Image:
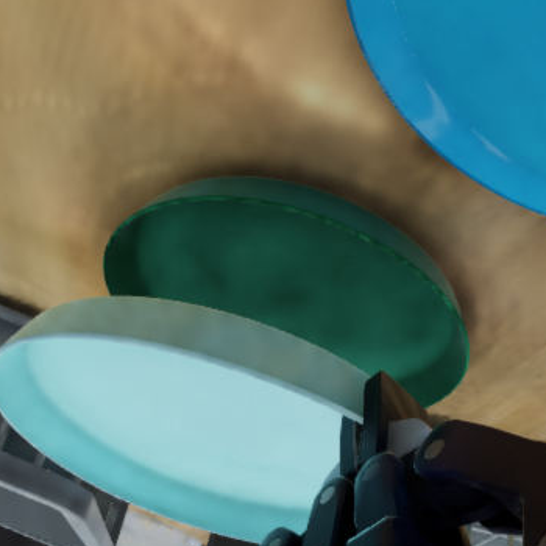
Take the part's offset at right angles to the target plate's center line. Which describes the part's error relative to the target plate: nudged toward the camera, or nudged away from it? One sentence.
It's nudged toward the camera.
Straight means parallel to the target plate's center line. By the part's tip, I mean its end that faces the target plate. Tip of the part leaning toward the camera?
No
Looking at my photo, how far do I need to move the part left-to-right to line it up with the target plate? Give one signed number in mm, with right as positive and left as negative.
+10.5 mm
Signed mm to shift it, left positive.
-10.5 mm
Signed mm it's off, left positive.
10.5 mm
